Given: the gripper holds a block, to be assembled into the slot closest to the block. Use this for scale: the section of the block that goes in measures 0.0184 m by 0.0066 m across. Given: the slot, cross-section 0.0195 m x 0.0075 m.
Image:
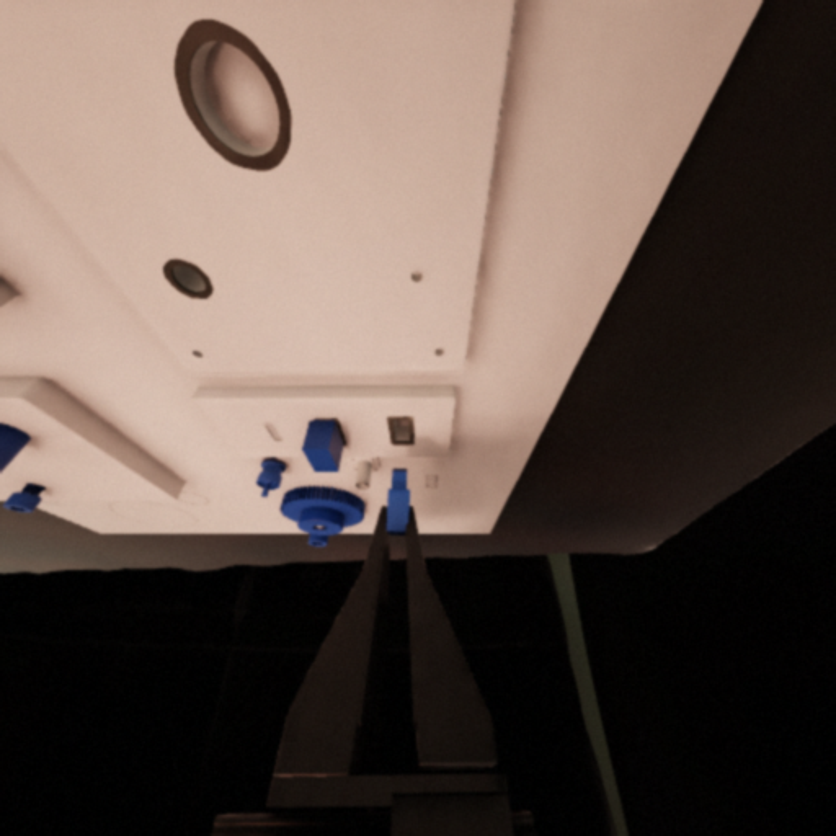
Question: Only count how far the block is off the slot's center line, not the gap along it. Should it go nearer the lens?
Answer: Yes

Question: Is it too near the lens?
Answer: No

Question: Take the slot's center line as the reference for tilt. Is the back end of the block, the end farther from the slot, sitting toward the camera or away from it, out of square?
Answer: Away from it

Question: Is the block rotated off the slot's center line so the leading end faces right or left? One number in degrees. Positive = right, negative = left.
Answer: -1
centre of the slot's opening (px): (401,431)
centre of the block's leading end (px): (399,475)
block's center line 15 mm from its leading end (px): (397,507)
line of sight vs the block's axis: 71 degrees
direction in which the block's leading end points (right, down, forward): [0.01, -0.87, 0.49]
